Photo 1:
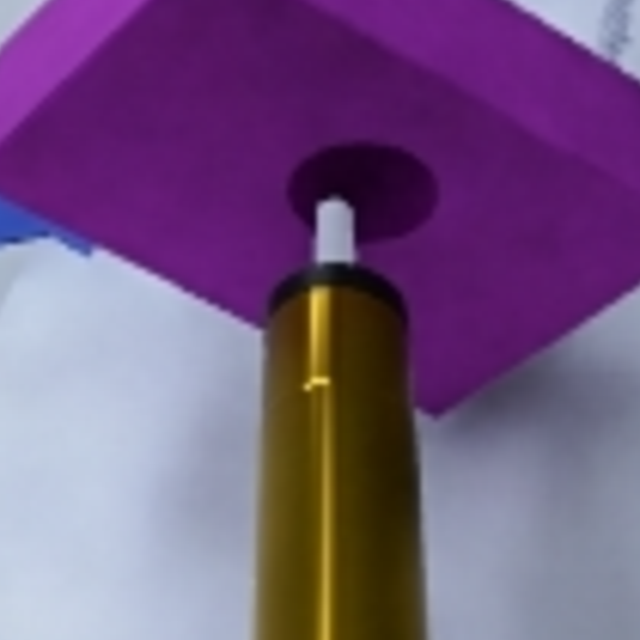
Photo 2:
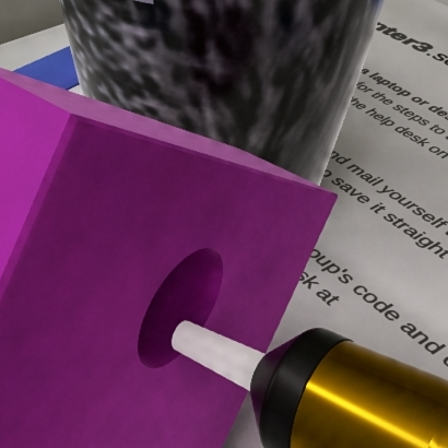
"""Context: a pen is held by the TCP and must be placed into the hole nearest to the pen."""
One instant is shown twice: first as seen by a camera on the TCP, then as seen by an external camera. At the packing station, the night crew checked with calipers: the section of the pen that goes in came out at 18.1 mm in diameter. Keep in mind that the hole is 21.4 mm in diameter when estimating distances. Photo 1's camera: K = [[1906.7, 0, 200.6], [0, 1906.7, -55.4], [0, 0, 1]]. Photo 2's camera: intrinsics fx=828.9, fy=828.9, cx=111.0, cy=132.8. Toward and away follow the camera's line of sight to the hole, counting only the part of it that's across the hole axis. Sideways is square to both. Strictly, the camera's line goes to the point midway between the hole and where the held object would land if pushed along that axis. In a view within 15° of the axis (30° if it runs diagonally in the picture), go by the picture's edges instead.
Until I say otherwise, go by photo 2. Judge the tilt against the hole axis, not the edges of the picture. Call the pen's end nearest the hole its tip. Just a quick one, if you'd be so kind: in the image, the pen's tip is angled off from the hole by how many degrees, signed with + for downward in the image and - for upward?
+6.3°
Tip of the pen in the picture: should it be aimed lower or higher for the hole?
higher
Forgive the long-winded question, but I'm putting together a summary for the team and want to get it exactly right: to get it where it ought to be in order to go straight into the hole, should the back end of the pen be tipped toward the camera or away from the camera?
Away
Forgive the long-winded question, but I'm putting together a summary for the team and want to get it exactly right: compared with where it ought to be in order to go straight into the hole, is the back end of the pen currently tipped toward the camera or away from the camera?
Toward
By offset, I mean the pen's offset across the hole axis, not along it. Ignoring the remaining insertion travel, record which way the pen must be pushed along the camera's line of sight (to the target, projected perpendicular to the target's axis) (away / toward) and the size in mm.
Away, 1.9 mm
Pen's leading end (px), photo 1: [334, 212]
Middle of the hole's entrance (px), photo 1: [363, 193]
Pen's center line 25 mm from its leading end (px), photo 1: [335, 340]
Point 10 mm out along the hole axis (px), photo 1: [362, 249]
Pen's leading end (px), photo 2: [181, 335]
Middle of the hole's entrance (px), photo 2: [182, 308]
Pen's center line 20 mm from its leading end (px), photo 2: [294, 390]
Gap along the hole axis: 3.1 mm
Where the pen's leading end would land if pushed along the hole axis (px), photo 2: [166, 325]
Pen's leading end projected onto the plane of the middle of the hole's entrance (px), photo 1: [334, 195]
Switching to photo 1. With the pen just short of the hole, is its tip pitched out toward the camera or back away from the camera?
Back away from the camera
